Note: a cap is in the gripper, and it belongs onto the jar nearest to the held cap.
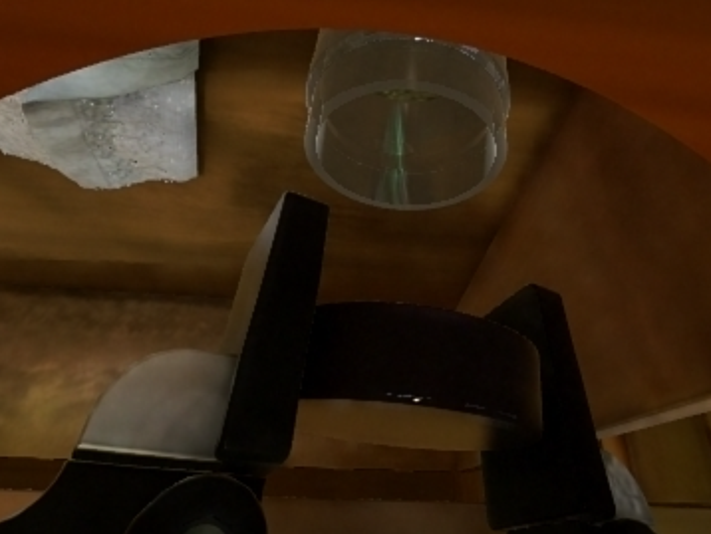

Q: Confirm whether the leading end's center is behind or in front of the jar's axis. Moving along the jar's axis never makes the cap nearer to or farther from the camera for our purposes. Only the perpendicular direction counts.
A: Behind
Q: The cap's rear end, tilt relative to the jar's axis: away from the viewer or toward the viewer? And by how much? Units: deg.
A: 0.1 degrees toward
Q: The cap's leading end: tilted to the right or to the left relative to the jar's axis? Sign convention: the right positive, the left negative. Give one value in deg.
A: 3.5
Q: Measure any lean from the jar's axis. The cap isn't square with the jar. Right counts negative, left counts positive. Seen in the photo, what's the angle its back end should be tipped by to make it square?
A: -3.5°
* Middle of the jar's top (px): (405, 157)
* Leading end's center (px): (404, 351)
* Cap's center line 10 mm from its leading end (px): (398, 415)
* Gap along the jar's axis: 33.5 mm
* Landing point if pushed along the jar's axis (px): (411, 190)
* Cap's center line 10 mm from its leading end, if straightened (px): (402, 415)
